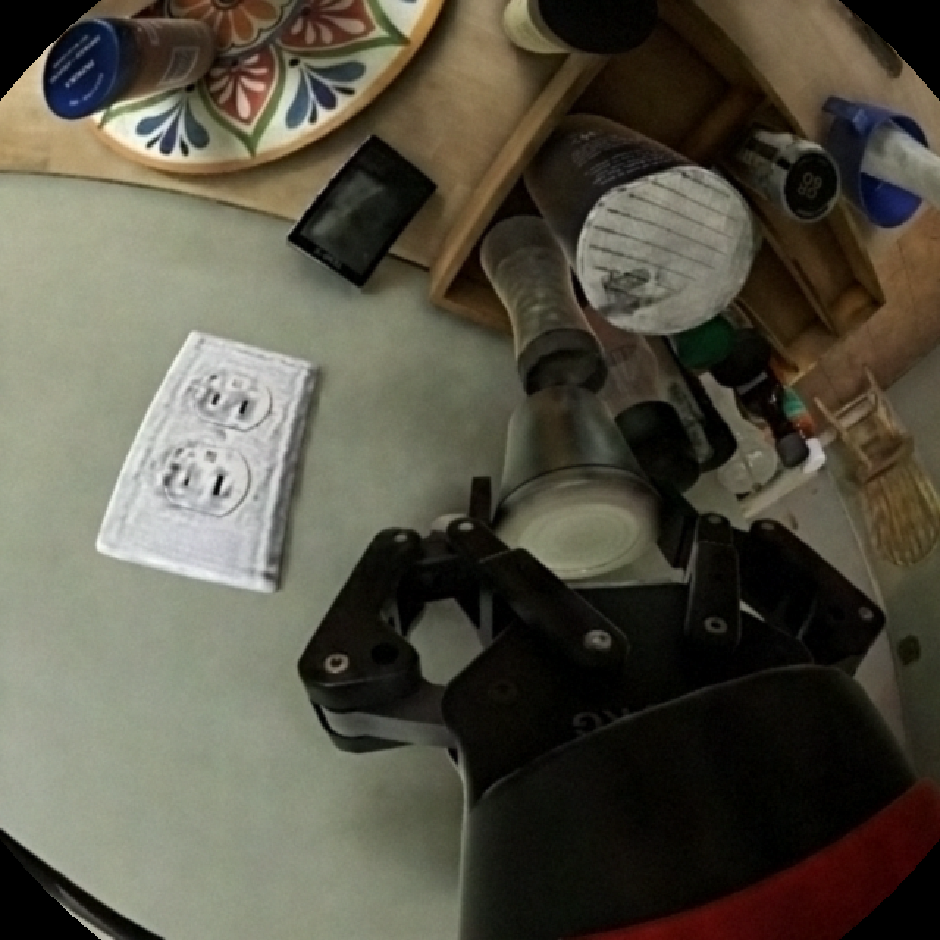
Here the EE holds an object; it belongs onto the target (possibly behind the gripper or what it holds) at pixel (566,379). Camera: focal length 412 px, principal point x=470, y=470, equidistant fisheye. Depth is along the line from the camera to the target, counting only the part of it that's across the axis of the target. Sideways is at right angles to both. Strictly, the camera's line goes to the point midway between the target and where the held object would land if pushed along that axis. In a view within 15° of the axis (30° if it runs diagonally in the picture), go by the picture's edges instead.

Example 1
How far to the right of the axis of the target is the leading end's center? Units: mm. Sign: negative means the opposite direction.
-8.8
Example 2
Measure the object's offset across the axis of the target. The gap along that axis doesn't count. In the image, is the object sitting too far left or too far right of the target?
Left
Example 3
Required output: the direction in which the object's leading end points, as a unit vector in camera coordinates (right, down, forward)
[0.03, -0.74, 0.68]
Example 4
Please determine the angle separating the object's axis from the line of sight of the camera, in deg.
42.5
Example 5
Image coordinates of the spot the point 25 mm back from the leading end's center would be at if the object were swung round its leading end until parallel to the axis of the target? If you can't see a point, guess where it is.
x=571, y=473
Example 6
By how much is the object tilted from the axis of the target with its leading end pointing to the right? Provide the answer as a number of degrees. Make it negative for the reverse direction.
1.5
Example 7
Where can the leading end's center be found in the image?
x=560, y=427
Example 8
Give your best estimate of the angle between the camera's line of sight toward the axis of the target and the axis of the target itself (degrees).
45.9
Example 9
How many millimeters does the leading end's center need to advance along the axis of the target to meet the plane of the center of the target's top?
28.7 mm
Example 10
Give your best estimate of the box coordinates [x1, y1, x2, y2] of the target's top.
[523, 346, 607, 408]
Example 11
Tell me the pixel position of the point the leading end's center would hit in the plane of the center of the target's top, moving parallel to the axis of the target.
x=549, y=383
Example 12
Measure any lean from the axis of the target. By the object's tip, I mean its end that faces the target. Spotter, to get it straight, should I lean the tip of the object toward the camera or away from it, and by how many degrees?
Toward the camera, 9.6°
